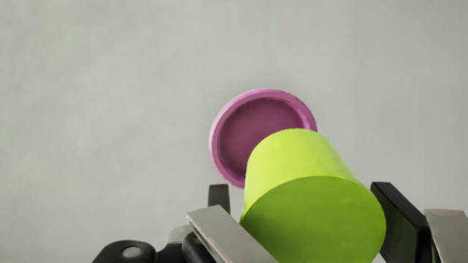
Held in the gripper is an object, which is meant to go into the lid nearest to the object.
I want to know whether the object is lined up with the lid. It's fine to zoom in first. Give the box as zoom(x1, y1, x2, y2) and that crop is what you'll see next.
zoom(170, 40, 380, 250)
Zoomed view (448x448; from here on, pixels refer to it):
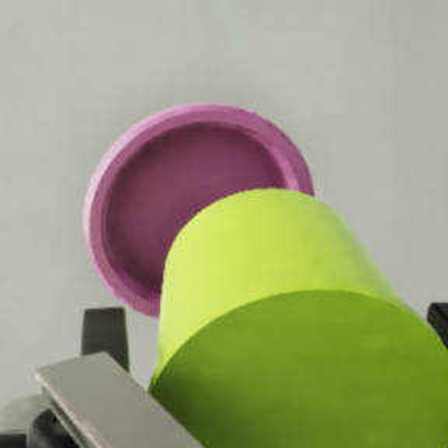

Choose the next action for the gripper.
Swing the object's tail end 4° right and 10° toward the top of the picture, pivoting on its leading end. Move the object 7 mm left and 4 mm toward the top of the picture. Then slide it straight in.
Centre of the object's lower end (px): (261, 270)
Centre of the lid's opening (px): (201, 216)
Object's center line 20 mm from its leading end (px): (281, 324)
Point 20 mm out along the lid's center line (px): (221, 243)
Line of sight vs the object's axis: 30°
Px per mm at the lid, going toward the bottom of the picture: 4.5
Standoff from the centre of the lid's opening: 24 mm
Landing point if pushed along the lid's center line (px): (232, 235)
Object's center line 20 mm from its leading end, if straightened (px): (290, 305)
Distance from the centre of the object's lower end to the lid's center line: 8 mm
